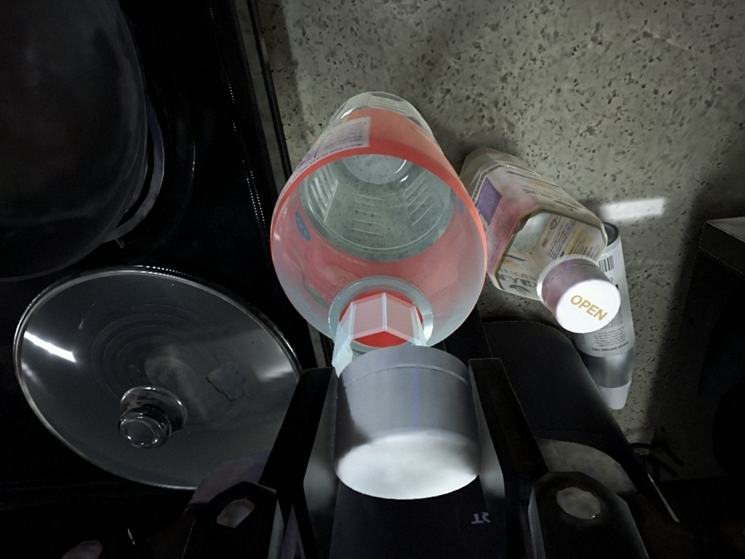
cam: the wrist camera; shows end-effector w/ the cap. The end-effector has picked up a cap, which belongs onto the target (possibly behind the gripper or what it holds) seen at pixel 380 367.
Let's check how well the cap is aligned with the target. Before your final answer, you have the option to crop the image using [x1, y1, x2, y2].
[280, 250, 570, 540]
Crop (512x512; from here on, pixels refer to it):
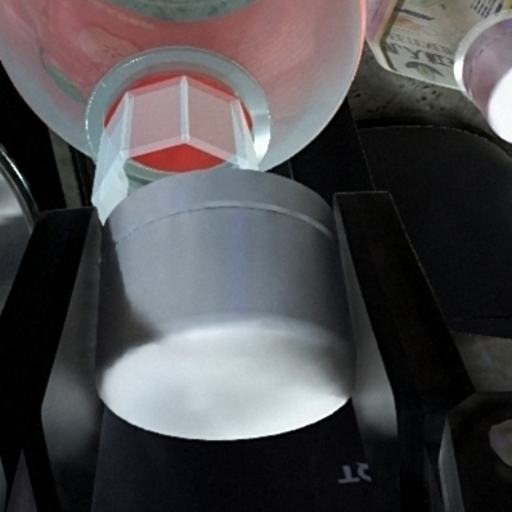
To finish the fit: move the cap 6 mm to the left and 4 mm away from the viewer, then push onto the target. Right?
Not yet. Tilt the cap's tail end 15° toward the viewer, pivoting on its leading end. Then make that move, and push it straight on.
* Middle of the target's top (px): (178, 206)
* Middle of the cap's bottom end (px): (218, 239)
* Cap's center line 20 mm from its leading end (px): (230, 389)
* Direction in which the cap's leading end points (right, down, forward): [-0.01, -0.68, 0.74]
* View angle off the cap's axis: 56°
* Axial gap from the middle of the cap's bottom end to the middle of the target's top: 12 mm
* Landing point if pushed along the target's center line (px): (214, 183)
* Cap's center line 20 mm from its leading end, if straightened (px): (227, 363)
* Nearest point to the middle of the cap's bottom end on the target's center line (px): (178, 264)
